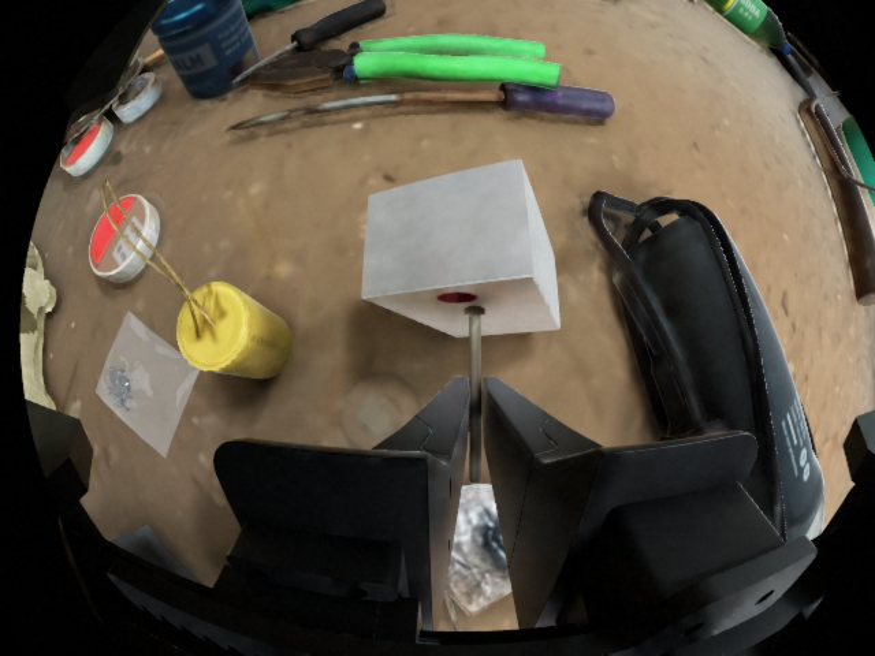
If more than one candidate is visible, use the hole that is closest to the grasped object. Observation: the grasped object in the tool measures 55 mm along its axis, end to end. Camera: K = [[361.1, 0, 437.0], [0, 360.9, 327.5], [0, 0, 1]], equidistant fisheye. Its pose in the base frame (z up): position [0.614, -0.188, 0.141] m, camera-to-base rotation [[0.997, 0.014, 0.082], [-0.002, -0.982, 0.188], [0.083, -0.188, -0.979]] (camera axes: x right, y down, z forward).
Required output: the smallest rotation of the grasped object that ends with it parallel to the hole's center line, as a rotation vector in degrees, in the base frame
[0, 0, 0]
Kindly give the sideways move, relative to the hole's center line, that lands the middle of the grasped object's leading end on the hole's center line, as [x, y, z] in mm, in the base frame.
[-5.9, 0.0, 3.6]
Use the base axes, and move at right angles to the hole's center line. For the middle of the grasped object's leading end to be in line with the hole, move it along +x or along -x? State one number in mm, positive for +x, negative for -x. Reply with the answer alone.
-6
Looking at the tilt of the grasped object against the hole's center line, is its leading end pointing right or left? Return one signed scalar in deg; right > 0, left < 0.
0
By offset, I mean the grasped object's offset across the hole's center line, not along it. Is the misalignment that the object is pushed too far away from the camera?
Yes
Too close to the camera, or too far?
Too far.
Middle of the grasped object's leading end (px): (474, 306)
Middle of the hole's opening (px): (457, 297)
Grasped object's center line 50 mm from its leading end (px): (475, 466)
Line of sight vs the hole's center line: 74°
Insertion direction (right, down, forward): [0.00, -0.98, 0.19]
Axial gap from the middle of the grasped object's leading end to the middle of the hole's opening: 2 mm
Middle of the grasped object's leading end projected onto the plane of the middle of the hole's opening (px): (474, 301)
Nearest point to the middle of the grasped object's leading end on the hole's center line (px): (457, 303)
